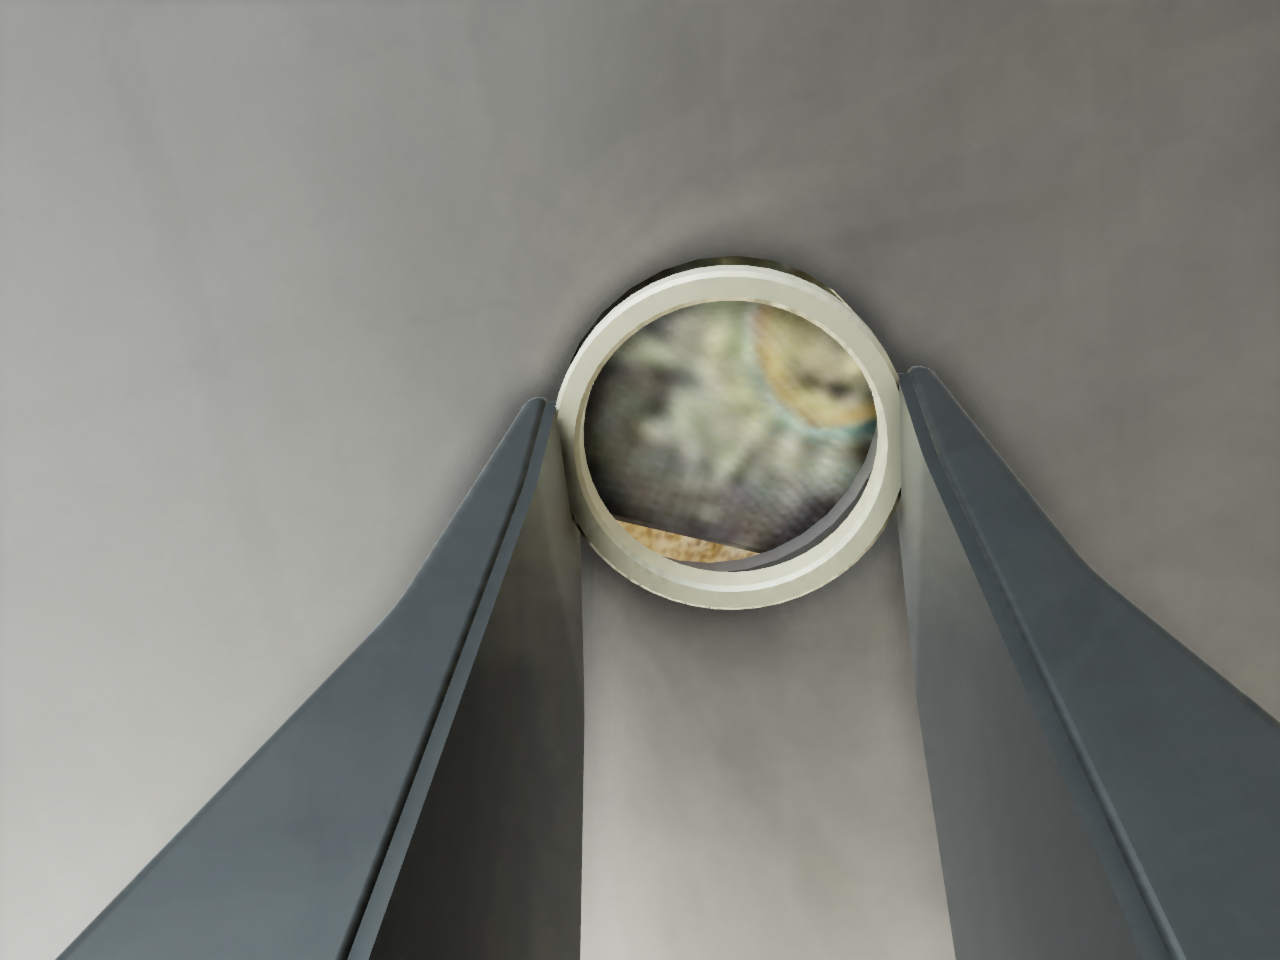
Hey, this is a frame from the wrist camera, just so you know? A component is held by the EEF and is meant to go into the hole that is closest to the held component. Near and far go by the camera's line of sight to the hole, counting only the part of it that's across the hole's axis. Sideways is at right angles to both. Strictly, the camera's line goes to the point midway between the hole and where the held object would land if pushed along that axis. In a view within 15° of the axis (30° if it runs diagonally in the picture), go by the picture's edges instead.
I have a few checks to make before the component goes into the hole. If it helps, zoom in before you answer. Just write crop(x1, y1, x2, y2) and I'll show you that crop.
crop(450, 130, 1030, 710)
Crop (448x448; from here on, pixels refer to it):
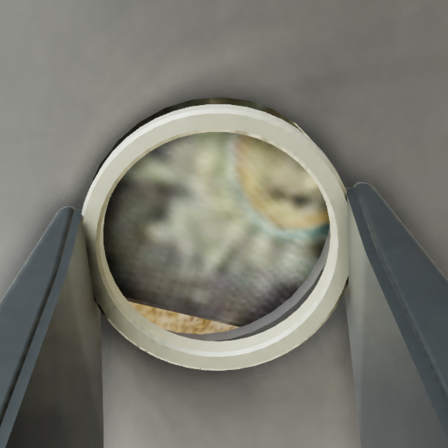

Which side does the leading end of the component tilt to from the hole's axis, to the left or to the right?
right

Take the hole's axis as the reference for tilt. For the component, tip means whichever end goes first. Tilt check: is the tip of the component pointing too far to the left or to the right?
right

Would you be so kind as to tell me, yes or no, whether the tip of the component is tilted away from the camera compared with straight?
Yes

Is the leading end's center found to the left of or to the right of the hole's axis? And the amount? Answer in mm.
left, 0.3 mm

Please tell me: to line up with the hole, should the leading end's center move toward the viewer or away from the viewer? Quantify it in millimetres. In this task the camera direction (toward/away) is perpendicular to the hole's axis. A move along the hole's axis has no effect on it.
away, 0.3 mm
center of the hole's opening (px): [211, 226]
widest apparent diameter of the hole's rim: 259 px
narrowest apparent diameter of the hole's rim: 238 px
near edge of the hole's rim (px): [149, 114]
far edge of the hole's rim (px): [266, 325]
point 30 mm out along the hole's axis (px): [276, 343]
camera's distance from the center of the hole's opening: 9.5 cm
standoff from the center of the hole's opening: 4.4 mm
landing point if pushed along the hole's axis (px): [208, 226]
